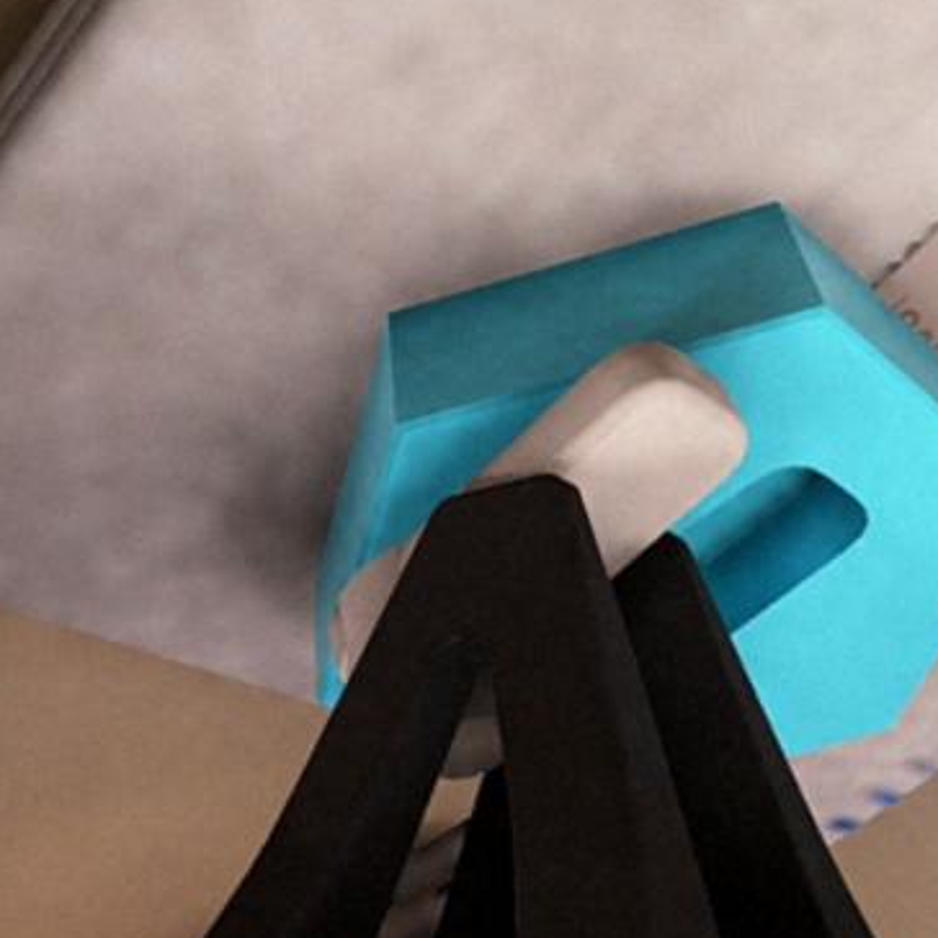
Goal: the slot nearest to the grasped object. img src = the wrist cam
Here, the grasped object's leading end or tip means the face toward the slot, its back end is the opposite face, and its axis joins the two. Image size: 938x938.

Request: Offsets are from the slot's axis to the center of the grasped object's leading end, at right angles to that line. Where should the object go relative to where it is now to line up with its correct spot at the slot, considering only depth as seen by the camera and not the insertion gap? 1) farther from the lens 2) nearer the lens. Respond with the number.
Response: 1

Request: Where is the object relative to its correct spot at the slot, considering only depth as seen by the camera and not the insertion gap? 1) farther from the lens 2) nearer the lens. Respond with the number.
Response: 2

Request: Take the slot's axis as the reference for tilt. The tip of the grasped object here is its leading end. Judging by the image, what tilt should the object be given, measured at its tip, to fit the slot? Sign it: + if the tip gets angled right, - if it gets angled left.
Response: 8°

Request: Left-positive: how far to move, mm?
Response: -14.5 mm

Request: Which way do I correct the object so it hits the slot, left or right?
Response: right

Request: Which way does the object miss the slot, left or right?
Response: left
